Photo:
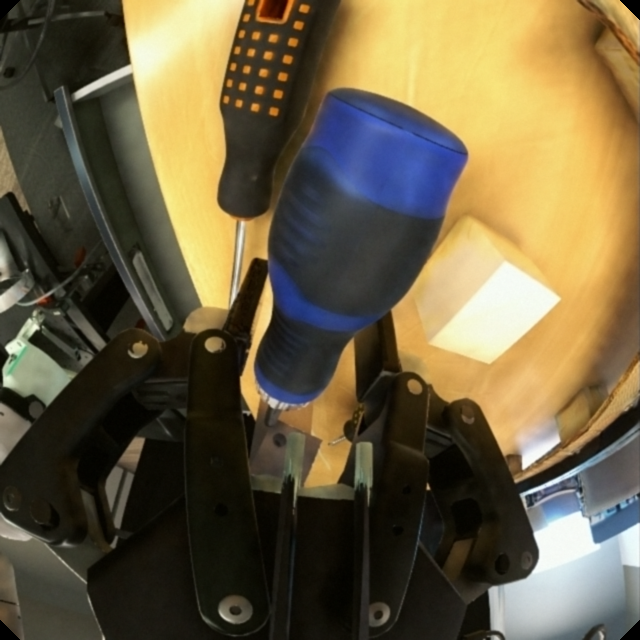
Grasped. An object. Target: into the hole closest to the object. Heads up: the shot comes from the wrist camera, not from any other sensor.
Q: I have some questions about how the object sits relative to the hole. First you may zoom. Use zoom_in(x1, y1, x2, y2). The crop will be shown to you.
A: zoom_in(210, 370, 310, 470)
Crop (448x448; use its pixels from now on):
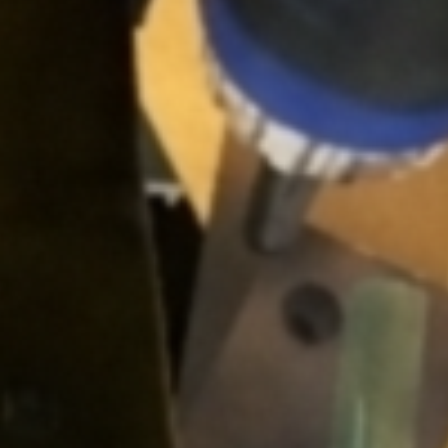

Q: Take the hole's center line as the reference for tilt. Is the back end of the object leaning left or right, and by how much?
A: Right, 3°

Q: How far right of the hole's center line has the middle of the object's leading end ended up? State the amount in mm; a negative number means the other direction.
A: -7.2

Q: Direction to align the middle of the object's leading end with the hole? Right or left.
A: Right

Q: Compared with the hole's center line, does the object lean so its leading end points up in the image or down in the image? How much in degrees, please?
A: Down, 7°

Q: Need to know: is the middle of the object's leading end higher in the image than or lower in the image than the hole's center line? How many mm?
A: Higher, 11.7 mm
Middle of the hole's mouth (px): (312, 313)
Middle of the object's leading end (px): (266, 231)
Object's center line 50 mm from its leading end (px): (326, 96)
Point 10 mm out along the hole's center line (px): (320, 304)

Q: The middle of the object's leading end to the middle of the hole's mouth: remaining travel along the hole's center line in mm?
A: Can't tell exactly from nearly end-on: probably 0 to 11 mm. A look from the side would help.
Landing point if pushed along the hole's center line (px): (266, 232)
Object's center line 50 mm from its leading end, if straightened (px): (304, 145)
